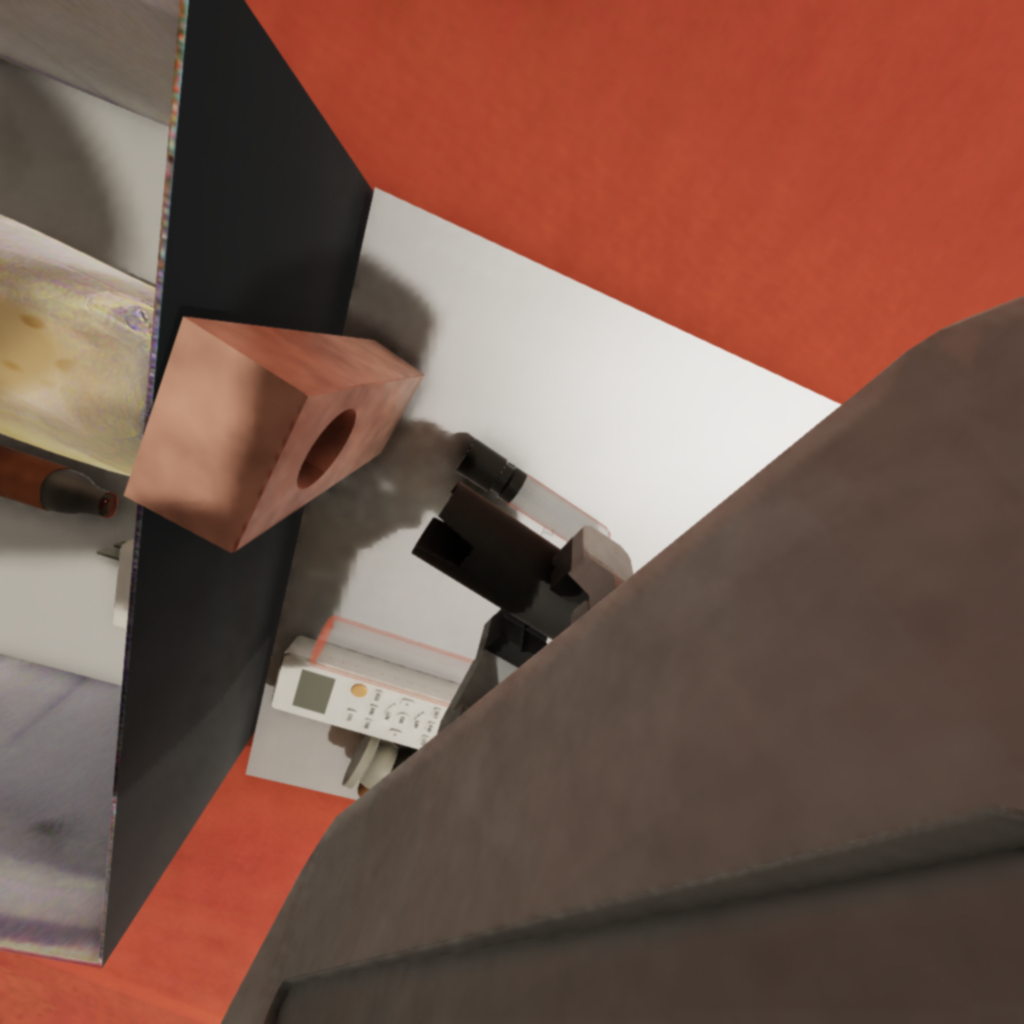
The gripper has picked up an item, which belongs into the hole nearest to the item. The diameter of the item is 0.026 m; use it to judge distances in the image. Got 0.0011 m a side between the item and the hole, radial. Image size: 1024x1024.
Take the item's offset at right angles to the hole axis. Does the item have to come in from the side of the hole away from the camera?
No
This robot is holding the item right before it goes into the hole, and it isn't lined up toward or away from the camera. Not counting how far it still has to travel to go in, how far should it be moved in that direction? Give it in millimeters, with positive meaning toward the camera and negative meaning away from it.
-4 mm
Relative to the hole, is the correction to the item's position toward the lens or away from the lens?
Away from the lens
